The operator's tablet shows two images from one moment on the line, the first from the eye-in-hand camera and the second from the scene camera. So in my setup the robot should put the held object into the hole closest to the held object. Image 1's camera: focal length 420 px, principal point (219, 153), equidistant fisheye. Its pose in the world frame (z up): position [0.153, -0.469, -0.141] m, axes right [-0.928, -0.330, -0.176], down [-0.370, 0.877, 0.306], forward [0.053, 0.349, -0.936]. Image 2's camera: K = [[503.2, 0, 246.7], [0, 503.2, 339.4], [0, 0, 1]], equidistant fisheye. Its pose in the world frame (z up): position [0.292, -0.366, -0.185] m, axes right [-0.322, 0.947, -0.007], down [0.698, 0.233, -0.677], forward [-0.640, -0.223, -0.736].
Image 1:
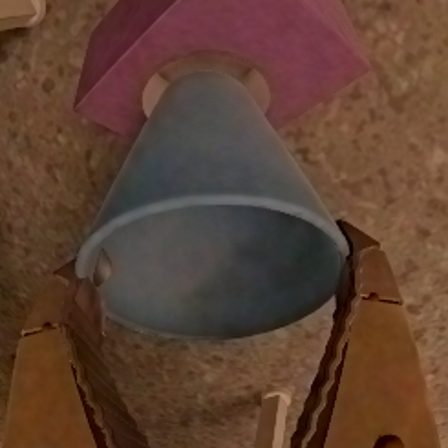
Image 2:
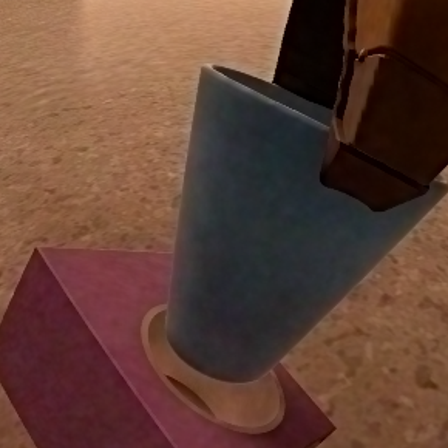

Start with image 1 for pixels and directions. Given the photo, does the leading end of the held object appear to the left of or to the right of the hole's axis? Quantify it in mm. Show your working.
Leading end at (204, 107), hole at (206, 103)
Gap along the axis ≈ 6.9 mm
Pushed straight in, it lands at (204, 96)
Its miss has a component of 1.7 px left
Scale that way ≈ 2.12 px/mm
Offset = 1.7 / 2.12 = 0.8 mm
Final answer: Left, 0.8 mm
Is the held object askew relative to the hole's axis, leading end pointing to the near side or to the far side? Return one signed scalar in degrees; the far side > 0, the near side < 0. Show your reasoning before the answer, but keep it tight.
If it were straight, the held object would be seen about 48° from end-on
It's seen about 36° from end-on
Its back end leans 48 - 36 = 12° to the near side, so its leading end points to the far side
Final answer: +12
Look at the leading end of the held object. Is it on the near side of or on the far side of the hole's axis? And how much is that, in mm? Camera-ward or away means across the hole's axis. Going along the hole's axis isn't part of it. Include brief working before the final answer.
Image 1: leading end at (204, 107), hole at (206, 103)
Image 2: leading end at (217, 347), hole at (217, 363)
Let g be the gap along the axis, d the offset away from image 1's camera, and s the offset to the right in image 1
s ≈ -0.8 mm
In image 1 it looks 2.0 mm out along the axis: 0.74 g + 0.68 d = 2.0
In image 2 it looks -3.9 mm across the axis (right is positive): 0.92 d - 0.39 s = -3.9
Solving: g = 6.9 mm, d = -4.6 mm
Final answer: Near side, 4.6 mm
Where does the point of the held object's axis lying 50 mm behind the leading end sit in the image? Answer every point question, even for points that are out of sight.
(208, 187)
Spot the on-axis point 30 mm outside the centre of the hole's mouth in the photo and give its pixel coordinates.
(208, 154)
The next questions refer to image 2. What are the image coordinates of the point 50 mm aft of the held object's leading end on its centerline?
(272, 232)
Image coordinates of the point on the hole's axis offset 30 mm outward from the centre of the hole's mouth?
(263, 308)
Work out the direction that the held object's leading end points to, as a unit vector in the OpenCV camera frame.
[-0.40, 0.76, 0.51]
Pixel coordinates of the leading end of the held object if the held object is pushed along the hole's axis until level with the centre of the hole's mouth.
(207, 359)
